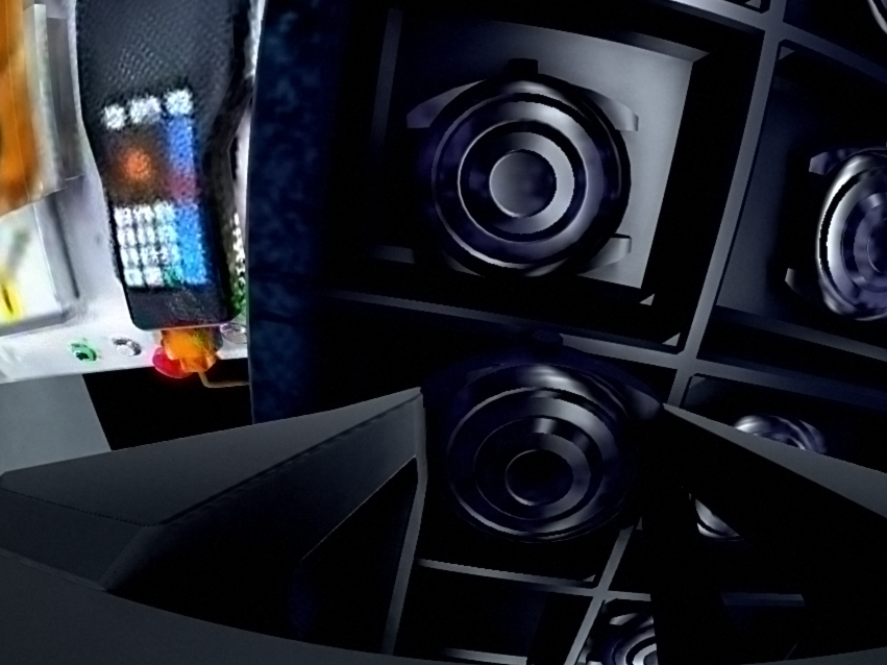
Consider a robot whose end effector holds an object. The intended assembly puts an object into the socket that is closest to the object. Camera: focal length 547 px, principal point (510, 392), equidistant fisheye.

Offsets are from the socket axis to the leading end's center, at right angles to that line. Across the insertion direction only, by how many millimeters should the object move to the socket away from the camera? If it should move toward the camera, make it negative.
+12.3 mm
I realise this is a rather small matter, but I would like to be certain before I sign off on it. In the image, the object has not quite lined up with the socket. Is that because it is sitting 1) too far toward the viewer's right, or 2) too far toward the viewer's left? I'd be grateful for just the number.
1
